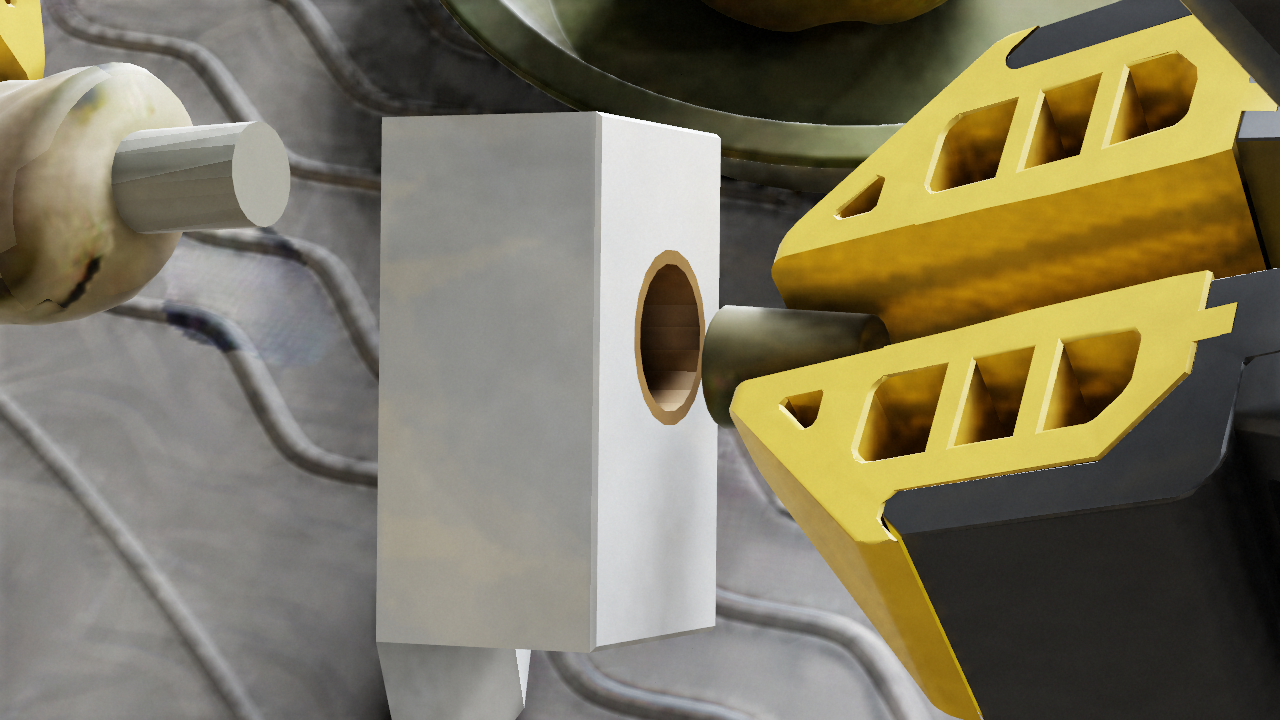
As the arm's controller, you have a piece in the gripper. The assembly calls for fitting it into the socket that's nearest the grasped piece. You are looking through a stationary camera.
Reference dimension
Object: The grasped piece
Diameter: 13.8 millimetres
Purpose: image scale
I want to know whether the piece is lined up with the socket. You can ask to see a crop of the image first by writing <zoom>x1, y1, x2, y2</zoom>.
<zoom>580, 240, 930, 590</zoom>
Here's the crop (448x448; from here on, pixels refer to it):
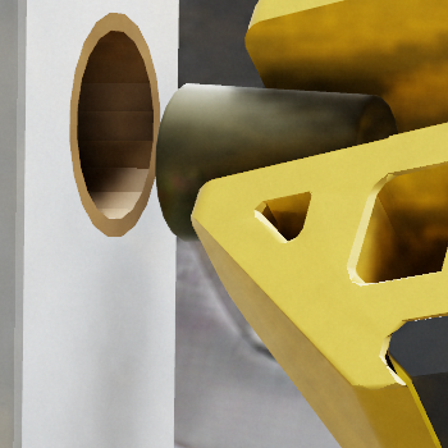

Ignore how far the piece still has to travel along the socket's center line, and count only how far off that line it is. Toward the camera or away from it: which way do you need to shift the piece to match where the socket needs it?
Toward

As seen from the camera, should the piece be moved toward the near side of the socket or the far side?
near
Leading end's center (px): (184, 162)
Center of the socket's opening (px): (116, 124)
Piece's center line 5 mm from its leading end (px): (237, 163)
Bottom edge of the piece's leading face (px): (183, 242)
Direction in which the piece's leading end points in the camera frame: [-0.91, -0.02, 0.42]
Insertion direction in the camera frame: [-0.91, -0.01, 0.41]
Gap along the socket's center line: 0.42 cm
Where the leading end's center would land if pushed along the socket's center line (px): (141, 162)
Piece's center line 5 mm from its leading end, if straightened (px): (237, 163)
